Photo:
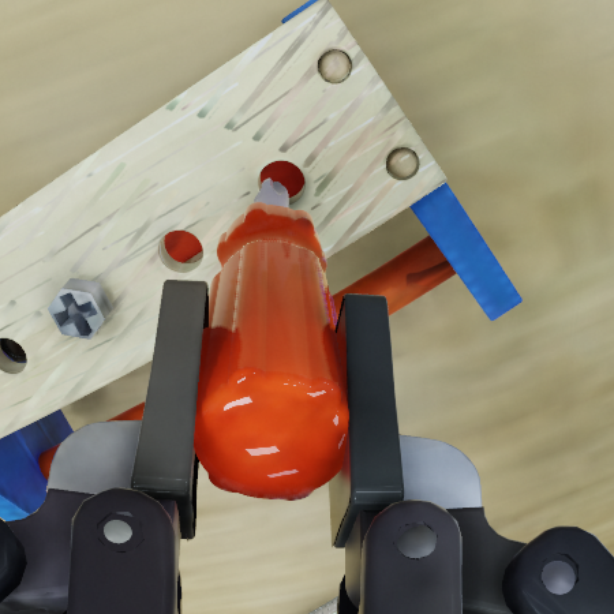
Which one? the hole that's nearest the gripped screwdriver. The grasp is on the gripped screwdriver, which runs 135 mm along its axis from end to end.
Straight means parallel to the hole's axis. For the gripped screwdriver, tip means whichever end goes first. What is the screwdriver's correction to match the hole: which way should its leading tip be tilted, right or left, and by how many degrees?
Right, 4 degrees

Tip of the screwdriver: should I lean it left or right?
Right.

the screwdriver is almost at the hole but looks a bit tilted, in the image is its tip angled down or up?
its tip is angled up.

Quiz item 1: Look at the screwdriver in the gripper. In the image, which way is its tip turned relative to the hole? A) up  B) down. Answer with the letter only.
A
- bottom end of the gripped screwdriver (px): [271, 185]
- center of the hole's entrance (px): [281, 183]
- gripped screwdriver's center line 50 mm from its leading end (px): [272, 242]
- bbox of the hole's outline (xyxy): [258, 160, 304, 205]
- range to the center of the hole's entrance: 22.8 cm
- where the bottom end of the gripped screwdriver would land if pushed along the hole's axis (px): [271, 184]
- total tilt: 5°
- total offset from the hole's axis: 3.2 mm
